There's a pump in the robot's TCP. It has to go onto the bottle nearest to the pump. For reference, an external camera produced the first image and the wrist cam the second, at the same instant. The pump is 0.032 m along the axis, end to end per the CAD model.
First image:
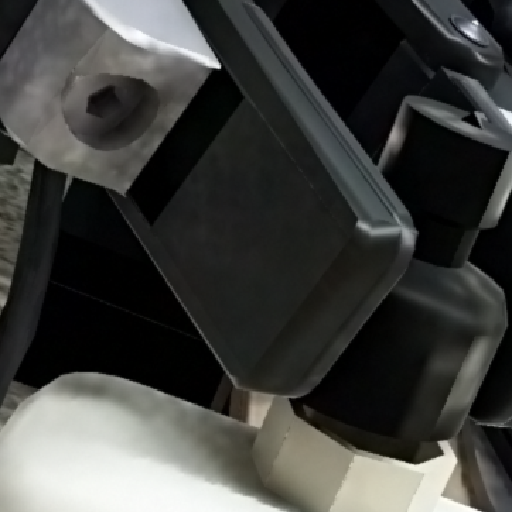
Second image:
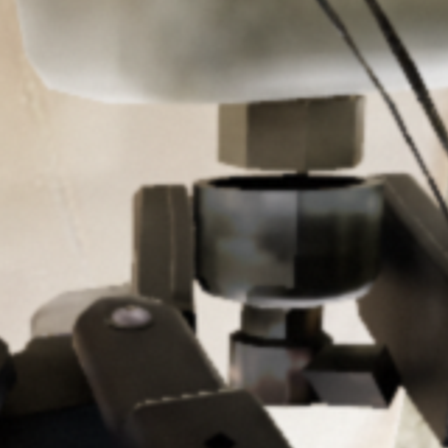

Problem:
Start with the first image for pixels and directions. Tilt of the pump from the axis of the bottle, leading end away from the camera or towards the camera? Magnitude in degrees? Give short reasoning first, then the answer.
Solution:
If it were straight, the pump would be seen about 69° from end-on
It's seen about 70° from end-on
Its rear end leans 70 - 69 = 1° away from the camera, so its leading end points towards the camera
Answer: 1° towards
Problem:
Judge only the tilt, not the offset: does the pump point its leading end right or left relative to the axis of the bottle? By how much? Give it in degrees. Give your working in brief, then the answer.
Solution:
Leading end at [355, 392]
30 mm back along its center line: [467, 127]
If it were straight, that would be at [473, 131]
The difference has a component of 7.4 px left
At about 10.3 px/mm, that's 7.4 / 10.3 = 0.7 mm
Its rear end leans asin(0.7 / 30) = 1° that way, so its leading end points right
Answer: 1° right
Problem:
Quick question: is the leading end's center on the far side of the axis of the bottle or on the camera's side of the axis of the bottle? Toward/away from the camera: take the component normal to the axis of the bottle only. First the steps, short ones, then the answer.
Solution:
The first image: leading end at [355, 392], bottle at [370, 421]
The second image: leading end at [286, 177], bottle at [289, 161]
Let g be the gap along the axis, d the offset away from the first image's camera, and s the offset to the right in the first image
s ≈ -2.6 mm
In the first image it looks 2.1 mm out along the axis: 0.93 g + 0.36 d = 2.1
In the second image it looks -0.4 mm across the axis (right is positive): 0.83 d + 0.56 s = -0.4
Solving: g = 1.8 mm, d = 1.3 mm
Answer: far side
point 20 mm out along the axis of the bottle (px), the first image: [447, 251]
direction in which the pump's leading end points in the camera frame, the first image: [-0.41, 0.85, 0.35]
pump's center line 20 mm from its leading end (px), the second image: [281, 321]
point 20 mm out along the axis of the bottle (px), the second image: [284, 303]
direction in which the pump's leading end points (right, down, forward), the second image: [0.00, -0.98, -0.20]
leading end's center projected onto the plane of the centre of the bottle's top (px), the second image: [286, 164]
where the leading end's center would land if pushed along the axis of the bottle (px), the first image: [348, 406]
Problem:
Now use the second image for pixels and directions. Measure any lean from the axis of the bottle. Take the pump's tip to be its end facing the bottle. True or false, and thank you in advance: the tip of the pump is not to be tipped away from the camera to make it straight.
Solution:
True
